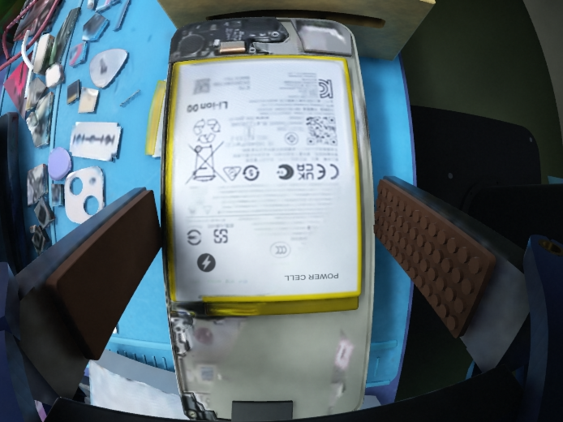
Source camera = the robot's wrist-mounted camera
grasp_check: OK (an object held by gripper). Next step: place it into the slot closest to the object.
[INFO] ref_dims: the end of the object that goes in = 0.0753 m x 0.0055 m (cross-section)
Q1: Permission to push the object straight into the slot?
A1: Not yet. Tilt the object's tail end 2 degrees left and 4 degrees away from the camera, pivoting on its leading end. Twist it 5 degrees counterclockwise, as seen from its tail end. Move the object 13.9 mm right and 2.7 mm away from the camera. Then guide it straight in.
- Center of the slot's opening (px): [296, 15]
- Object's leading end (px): [263, 19]
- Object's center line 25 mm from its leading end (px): [263, 65]
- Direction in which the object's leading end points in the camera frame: [-0.02, -1.00, -0.04]
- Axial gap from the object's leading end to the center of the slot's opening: 4.7 mm
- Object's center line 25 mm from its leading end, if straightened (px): [261, 67]
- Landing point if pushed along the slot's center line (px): [263, 11]
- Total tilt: 4 degrees
